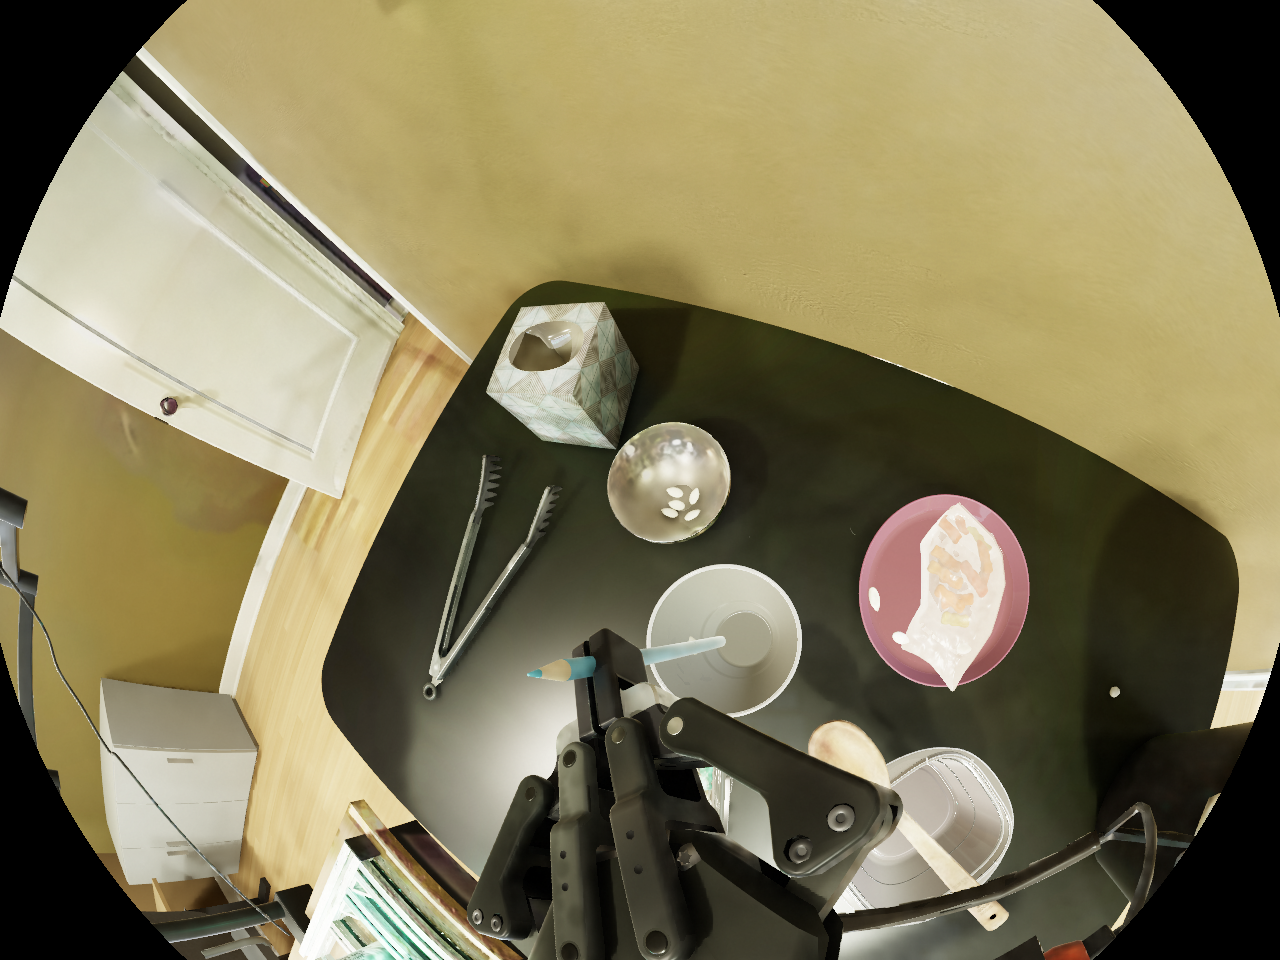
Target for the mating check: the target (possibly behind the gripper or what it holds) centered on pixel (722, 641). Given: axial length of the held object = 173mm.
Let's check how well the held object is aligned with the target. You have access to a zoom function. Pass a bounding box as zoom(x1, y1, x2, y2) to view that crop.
zoom(640, 490, 900, 750)
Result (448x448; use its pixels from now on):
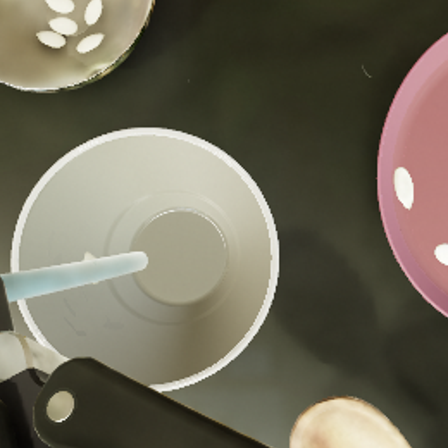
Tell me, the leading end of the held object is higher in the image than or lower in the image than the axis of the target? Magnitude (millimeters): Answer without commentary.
0.0 mm
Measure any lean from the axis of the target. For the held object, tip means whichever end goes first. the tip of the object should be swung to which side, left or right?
left
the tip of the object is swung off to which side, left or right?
right
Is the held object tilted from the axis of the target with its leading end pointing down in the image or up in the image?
Up
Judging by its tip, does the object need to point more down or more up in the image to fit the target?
down
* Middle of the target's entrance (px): (141, 260)
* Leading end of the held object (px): (139, 260)
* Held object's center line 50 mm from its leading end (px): (89, 271)
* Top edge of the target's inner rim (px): (138, 133)
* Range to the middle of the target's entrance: 28.7 cm
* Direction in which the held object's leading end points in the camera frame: [0.46, 0.26, 0.85]
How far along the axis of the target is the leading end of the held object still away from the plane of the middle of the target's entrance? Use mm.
Hard to tell from nearly end-on: roughly 0 to 27 mm. A side view would help.
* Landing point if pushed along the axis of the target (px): (141, 260)
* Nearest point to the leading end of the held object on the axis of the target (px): (139, 260)
